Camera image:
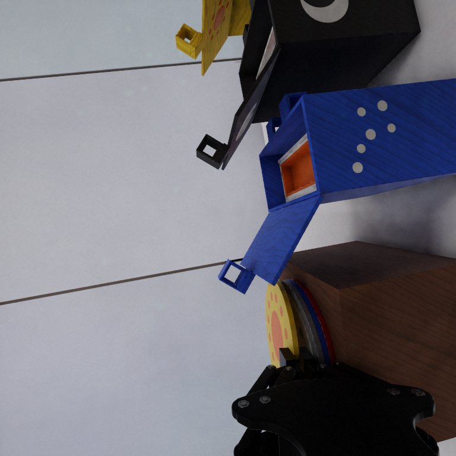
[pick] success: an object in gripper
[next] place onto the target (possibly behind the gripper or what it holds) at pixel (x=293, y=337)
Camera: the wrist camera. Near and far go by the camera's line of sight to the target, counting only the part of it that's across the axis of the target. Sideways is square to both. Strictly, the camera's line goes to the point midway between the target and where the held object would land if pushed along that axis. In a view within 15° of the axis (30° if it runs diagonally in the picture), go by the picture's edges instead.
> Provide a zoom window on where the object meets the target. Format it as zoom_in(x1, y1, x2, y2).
zoom_in(180, 206, 430, 456)
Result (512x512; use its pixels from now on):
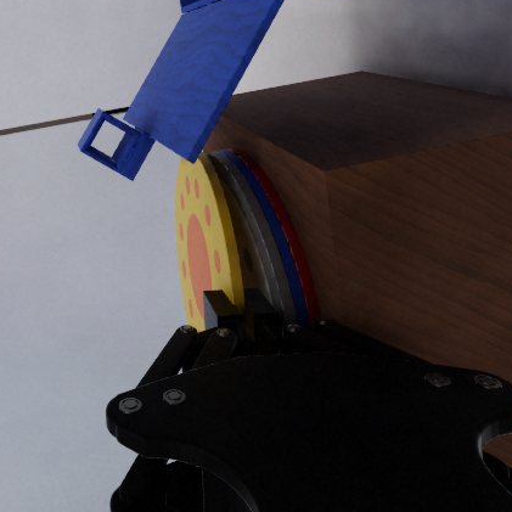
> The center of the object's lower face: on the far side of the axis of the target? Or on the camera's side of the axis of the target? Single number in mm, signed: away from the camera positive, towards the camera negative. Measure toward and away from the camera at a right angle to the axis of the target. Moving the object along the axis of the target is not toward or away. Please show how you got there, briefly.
Leading end at [208, 265], target at [232, 270]
Gap along the axis ≈ 7.5 mm
Pushed straight on, it lands at [225, 261]
Its miss has a component of 3.6 px away from the camera
Scale that way ≈ 0.66 px/mm
Offset = 3.6 / 0.66 = 5.5 mm
Final answer: 5.5
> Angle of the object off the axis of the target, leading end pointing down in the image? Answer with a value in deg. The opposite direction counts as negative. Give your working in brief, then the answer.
Leading end at [208, 265]
10 mm back along its center line: [183, 266]
If it were straight, that would be at [184, 270]
The difference has a component of 3.6 px up in the image
At about 2.72 px/mm, that's 3.6 / 2.72 = 1.3 mm
Its rear end leans asin(1.3 / 10) = 7° that way, so its leading end points down in the image
Final answer: 7
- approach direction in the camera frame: [0.98, -0.16, 0.12]
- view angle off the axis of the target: 75°
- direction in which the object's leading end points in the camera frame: [1.00, -0.04, 0.06]
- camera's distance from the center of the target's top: 23.3 cm
